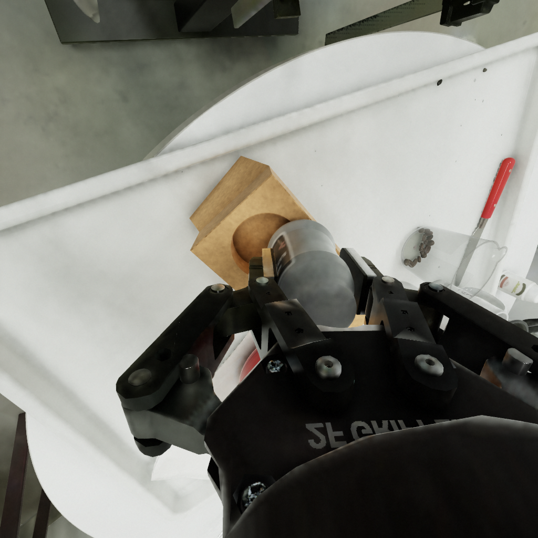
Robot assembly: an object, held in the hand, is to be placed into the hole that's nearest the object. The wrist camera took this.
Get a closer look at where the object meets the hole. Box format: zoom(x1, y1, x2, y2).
zoom(190, 170, 410, 390)
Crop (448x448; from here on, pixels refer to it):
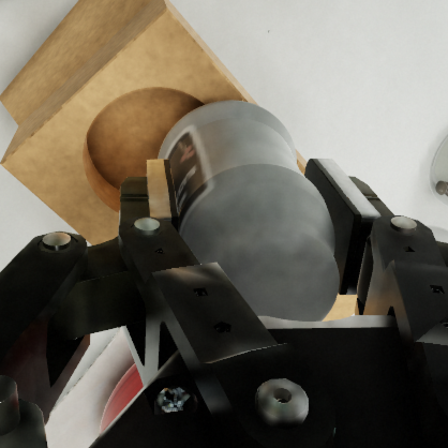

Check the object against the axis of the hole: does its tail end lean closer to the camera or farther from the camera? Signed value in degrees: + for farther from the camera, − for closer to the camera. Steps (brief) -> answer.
If it were straight, the object would be seen about 25° from end-on
It's seen about 25° from end-on
Its tail end leans 25 - 25 = 0°
Answer: 0

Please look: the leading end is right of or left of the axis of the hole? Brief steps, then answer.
Leading end at [225, 166], hole at [155, 158]
Gap along the axis ≈ 4.4 mm
Pushed straight in, it lands at [223, 161]
Its miss has a component of 65.5 px right
Scale that way ≈ 3.11 px/mm
Offset = 65.5 / 3.11 = 21.1 mm
Answer: right

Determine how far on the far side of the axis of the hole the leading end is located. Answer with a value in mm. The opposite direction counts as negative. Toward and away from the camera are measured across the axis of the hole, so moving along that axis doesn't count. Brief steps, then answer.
Leading end at [225, 166], hole at [155, 158]
Gap along the axis ≈ 4.4 mm
Pushed straight in, it lands at [223, 161]
Its miss has a component of 18.5 px farther from the camera
Scale that way ≈ 2.86 px/mm
Offset = 18.5 / 2.86 = 6.5 mm
Answer: 6.5

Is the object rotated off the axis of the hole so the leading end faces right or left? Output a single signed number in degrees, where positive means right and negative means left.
-1

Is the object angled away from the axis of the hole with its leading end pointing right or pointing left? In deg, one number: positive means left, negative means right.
1

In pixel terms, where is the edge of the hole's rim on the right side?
[227, 141]

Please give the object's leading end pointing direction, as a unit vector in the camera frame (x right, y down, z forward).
[-0.06, -0.44, 0.89]

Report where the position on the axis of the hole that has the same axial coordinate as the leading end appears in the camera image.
[156, 163]
